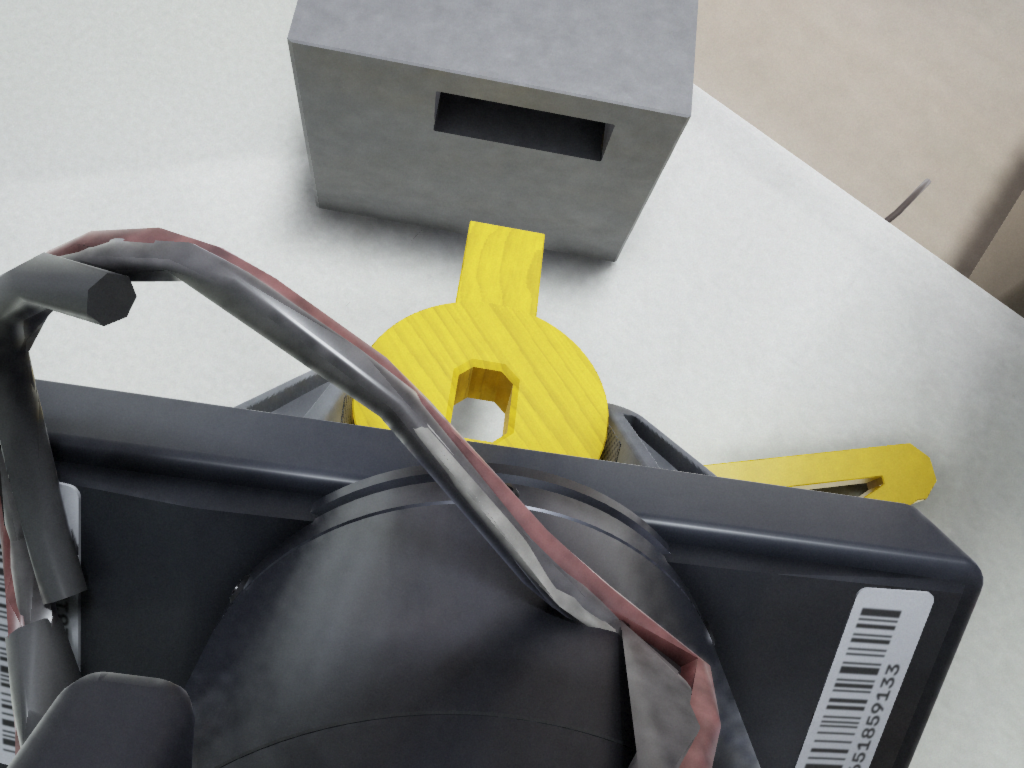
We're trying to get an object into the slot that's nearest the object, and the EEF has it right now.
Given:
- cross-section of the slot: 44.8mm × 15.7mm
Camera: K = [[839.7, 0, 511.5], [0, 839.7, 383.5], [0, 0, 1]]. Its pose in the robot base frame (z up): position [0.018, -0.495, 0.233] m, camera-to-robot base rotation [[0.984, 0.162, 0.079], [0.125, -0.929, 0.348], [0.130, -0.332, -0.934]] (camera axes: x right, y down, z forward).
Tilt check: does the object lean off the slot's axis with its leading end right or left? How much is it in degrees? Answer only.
0°
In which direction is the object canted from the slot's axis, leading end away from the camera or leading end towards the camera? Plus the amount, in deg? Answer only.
15° away
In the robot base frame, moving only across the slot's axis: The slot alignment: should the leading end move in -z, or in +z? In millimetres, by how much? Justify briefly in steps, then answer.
Move right ≈ 0.2 mm, along [1.00, 0.00, 0.05]
Move away from the camera ≈ -2.3 mm, along [0.05, 0.00, -1.00]
z: 0.2 × 0.05 + -2.3 × -1.0 = 2.3 mm
Answer: 2.3 mm +z
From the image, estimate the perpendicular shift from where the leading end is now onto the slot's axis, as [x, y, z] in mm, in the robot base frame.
[0.0, 0.0, 2.3]
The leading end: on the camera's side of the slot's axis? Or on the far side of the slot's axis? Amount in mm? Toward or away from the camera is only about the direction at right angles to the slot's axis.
2.3 mm to the far side
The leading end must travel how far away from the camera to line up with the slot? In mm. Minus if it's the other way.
-2.3
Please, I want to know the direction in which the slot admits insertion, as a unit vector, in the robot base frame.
[0.00, 1.00, 0.00]
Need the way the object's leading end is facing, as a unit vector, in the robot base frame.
[0.01, 0.97, -0.26]
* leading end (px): (503, 247)
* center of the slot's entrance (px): (521, 127)
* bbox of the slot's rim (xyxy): [433, 91, 615, 161]
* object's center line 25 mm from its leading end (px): (492, 326)
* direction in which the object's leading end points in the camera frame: [0.10, -0.81, 0.58]
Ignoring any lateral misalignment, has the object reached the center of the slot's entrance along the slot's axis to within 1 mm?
no
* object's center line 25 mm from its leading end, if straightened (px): (489, 340)
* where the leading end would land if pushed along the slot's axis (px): (520, 133)
